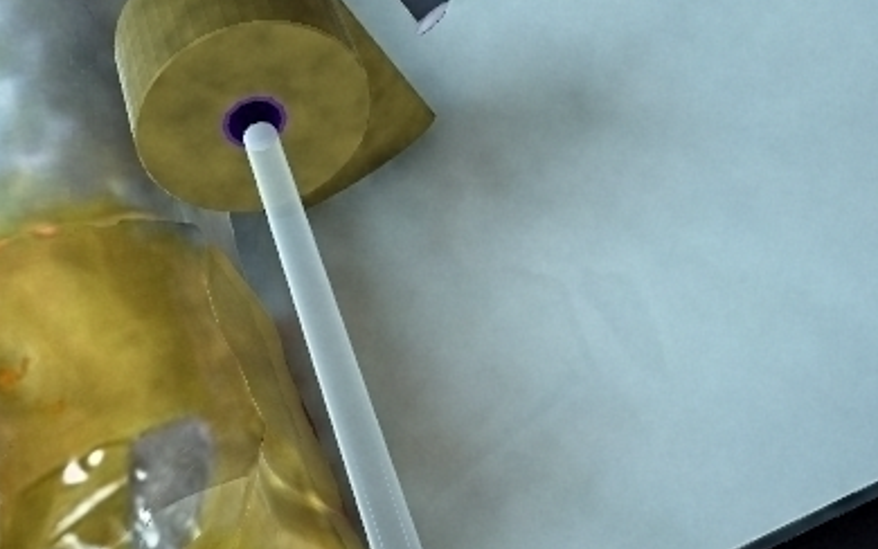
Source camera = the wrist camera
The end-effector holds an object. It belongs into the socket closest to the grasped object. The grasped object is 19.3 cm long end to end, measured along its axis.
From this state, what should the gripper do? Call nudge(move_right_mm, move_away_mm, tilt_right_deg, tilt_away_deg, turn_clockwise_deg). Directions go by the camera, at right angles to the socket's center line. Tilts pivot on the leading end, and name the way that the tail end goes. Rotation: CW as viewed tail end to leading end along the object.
nudge(-0.2, 3.6, 0, 7, 0)

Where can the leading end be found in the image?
x=260, y=136

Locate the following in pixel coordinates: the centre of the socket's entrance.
x=254, y=122

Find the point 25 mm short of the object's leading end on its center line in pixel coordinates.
x=288, y=220

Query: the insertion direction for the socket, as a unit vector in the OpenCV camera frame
[-0.20, -0.61, 0.77]

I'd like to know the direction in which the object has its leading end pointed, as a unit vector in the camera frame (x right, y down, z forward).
[-0.17, -0.51, 0.84]

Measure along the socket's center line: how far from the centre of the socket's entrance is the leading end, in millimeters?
8.4 mm

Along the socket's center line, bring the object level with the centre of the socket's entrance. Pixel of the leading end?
x=250, y=107

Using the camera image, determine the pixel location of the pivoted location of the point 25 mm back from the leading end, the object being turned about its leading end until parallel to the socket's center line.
x=292, y=234

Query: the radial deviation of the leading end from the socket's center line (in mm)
3.6
